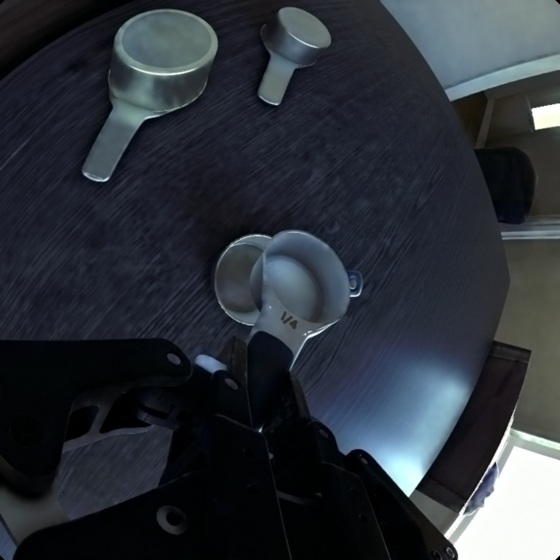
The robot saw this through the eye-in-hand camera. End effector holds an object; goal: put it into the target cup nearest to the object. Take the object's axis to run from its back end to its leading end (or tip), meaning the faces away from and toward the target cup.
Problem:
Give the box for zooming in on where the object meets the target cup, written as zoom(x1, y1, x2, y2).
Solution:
zoom(150, 210, 350, 410)
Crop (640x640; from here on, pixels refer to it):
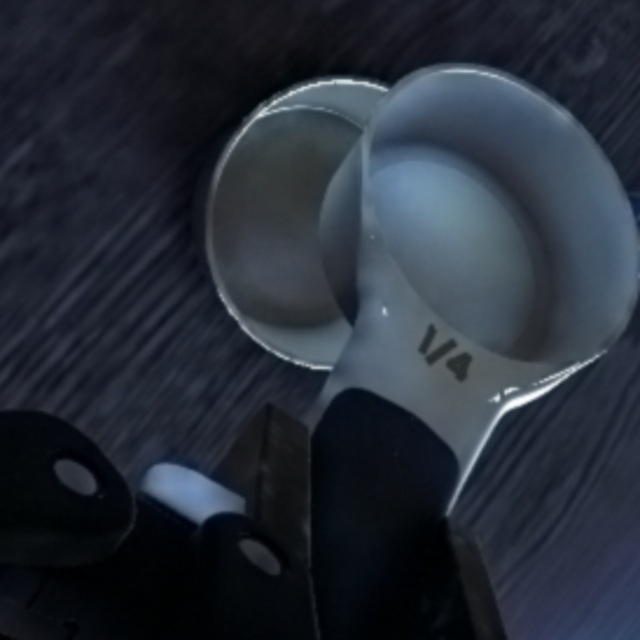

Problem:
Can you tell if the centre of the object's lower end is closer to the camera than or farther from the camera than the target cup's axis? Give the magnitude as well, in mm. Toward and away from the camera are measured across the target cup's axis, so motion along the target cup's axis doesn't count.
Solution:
Farther, 9 mm

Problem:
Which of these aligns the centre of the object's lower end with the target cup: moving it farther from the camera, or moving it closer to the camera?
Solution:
Closer

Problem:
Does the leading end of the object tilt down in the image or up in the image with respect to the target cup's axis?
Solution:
Down

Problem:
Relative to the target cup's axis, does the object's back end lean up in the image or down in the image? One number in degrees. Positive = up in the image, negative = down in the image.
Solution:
28
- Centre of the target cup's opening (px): (349, 224)
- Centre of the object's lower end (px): (442, 260)
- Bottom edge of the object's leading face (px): (456, 393)
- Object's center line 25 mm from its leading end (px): (515, 206)
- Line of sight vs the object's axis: 40°
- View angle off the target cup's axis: 24°
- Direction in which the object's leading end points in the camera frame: [-0.49, 0.41, 0.77]
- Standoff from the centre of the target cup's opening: 28 mm
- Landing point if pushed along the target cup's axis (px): (380, 249)
